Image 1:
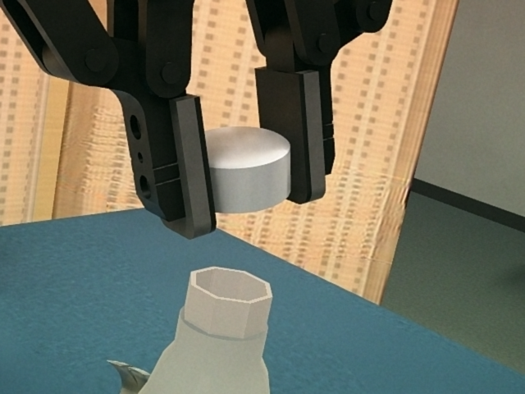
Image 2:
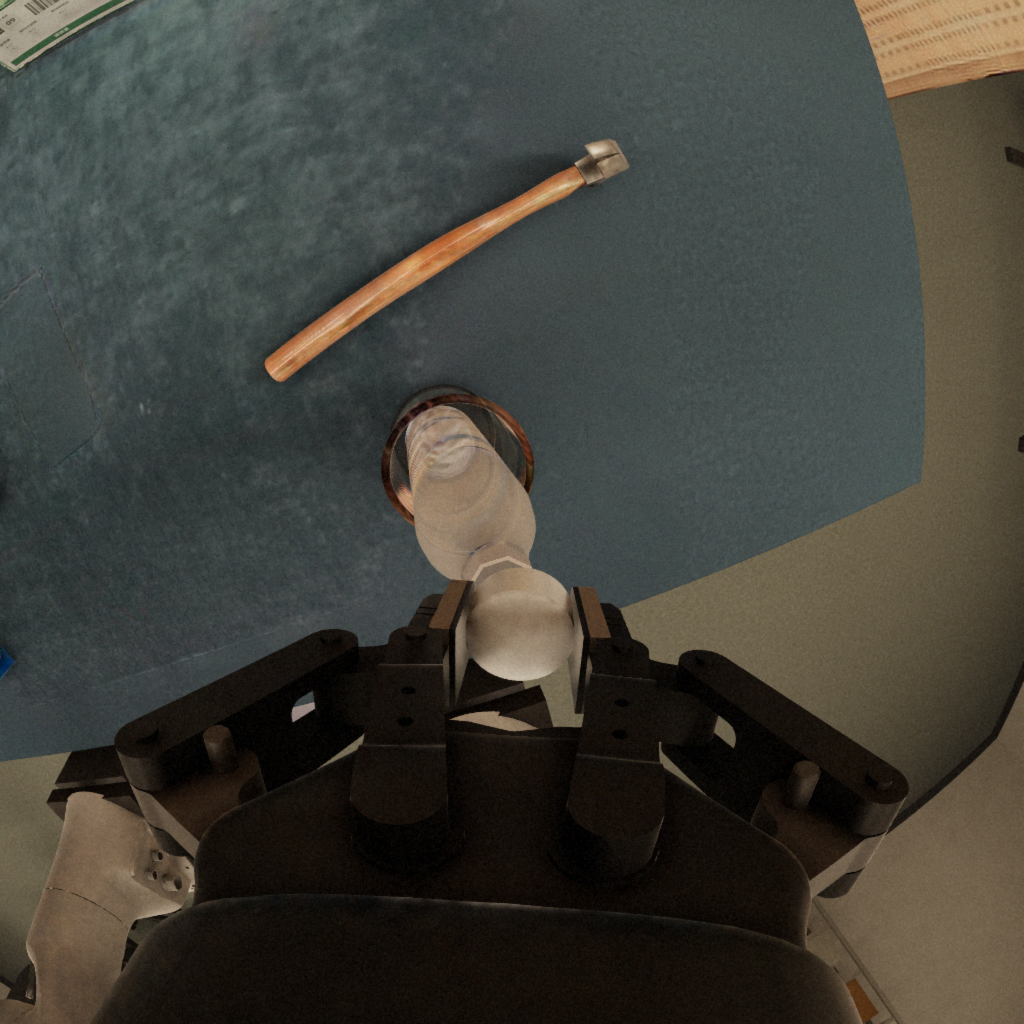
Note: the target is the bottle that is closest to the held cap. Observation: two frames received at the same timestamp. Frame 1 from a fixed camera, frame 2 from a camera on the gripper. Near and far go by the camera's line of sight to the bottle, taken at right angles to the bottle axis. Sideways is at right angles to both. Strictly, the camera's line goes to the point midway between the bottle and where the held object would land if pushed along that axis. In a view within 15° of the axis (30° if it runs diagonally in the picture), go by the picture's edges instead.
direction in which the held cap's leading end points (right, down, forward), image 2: [0.05, -0.35, 0.93]
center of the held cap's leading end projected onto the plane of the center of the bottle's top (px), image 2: [503, 573]
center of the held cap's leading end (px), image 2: [521, 613]
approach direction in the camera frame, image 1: [-0.19, 0.94, 0.27]
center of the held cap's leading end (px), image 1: [236, 189]
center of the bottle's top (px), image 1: [231, 284]
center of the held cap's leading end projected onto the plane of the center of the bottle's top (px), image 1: [220, 275]
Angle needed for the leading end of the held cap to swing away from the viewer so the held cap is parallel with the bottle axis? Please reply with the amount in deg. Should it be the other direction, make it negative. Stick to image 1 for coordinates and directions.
-10
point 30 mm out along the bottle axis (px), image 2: [523, 636]
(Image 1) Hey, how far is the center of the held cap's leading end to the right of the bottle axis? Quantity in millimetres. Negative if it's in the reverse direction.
-4
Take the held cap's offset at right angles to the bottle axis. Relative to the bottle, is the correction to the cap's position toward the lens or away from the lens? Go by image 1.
Toward the lens
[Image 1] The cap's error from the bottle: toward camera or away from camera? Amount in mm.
Away from camera, 5 mm.
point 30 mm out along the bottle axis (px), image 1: [251, 184]
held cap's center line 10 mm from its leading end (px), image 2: [519, 631]
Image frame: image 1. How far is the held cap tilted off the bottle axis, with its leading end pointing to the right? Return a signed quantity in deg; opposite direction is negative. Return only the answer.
+12
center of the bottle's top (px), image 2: [502, 589]
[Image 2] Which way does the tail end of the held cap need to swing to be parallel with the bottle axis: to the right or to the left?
right
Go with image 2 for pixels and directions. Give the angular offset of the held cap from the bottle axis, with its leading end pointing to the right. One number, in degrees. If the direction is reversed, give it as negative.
+15
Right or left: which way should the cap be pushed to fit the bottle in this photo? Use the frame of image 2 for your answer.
It should be pushed to the left.
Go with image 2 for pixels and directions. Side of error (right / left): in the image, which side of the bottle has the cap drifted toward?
Right
